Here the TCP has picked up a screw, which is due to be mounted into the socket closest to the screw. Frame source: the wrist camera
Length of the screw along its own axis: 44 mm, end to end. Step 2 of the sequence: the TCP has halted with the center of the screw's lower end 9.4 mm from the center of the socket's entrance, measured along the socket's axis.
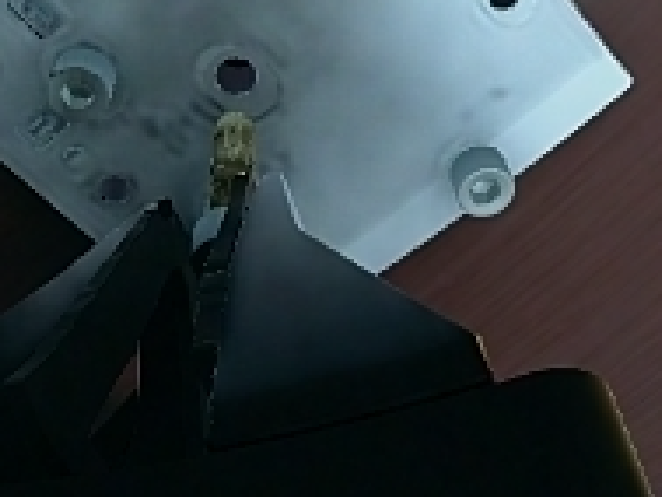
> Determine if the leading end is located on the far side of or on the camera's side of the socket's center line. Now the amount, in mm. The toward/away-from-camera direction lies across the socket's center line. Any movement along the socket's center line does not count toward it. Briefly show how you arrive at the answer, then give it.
Leading end at (233, 126), socket at (235, 76)
Gap along the axis ≈ 9.4 mm
Pushed straight in, it lands at (235, 103)
Its miss has a component of 26.6 px away from the camera
Scale that way ≈ 4.38 px/mm
Offset = 26.6 / 4.38 = 6.1 mm
So: 6.1 mm to the far side

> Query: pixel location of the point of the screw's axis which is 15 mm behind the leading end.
(233, 168)

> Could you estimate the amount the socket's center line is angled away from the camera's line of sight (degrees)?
28

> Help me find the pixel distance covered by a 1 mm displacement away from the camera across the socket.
4.4

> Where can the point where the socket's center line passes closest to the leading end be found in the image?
(234, 99)

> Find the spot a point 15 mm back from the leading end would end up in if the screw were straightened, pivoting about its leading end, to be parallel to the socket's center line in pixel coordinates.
(231, 169)
